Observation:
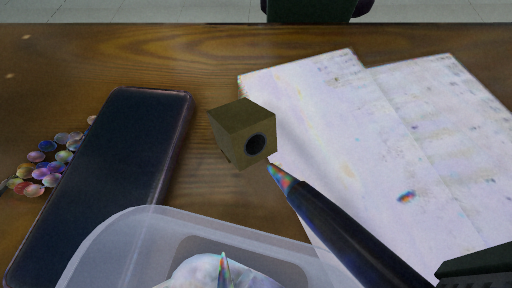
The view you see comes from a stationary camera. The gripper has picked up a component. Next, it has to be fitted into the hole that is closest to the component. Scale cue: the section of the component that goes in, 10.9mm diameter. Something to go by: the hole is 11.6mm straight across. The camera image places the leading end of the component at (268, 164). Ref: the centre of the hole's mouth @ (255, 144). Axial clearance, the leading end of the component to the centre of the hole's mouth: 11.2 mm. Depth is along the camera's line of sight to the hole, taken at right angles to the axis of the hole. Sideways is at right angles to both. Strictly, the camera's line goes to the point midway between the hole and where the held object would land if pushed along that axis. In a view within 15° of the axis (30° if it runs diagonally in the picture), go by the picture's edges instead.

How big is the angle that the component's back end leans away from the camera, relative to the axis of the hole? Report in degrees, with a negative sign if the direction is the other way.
1
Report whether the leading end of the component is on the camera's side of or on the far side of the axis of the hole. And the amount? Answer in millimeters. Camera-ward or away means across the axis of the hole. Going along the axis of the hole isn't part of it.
far side, 3 mm
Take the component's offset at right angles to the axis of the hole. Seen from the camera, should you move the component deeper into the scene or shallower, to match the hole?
Shallower
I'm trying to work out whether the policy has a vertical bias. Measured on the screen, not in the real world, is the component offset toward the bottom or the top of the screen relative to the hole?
Bottom
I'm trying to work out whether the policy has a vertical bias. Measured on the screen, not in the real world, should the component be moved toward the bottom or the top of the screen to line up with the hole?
Top
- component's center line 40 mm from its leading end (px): (348, 240)
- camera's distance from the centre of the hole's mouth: 8.3 cm
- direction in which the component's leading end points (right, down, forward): [-0.54, -0.48, 0.69]
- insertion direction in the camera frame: [-0.54, -0.47, 0.70]
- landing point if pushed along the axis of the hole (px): (254, 152)
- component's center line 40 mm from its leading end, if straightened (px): (348, 240)
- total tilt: 1 degree
